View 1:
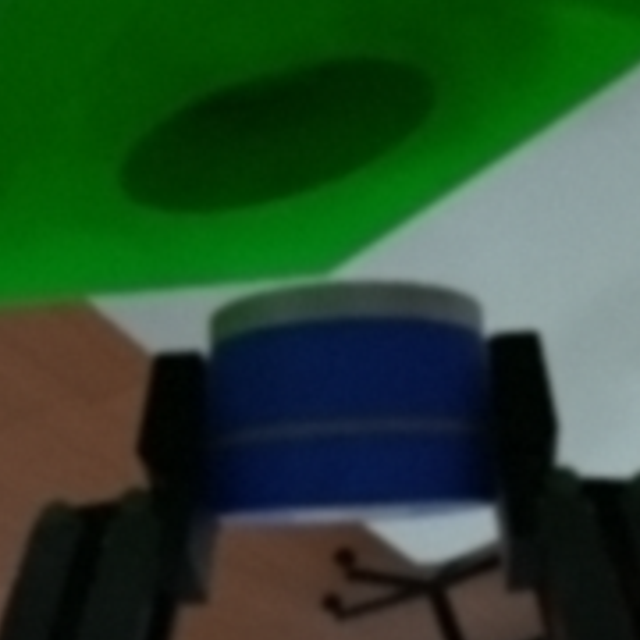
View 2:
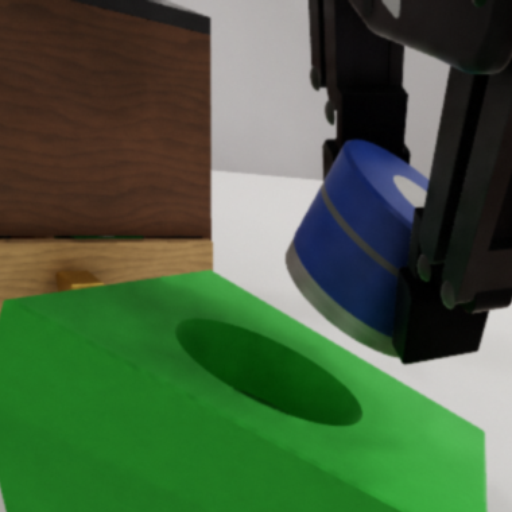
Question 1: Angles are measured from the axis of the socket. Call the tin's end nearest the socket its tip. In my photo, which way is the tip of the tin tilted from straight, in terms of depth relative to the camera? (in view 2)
Away from the camera

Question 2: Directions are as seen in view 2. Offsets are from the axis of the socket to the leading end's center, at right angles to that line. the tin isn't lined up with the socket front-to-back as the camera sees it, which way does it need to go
forward, toward the camera

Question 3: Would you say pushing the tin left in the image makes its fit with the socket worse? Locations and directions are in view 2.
No

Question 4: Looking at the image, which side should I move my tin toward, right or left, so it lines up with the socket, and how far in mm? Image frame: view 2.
Left, 9.9 mm

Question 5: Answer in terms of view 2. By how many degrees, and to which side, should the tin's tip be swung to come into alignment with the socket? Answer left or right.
6 degrees, right

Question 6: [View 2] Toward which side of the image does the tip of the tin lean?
Left
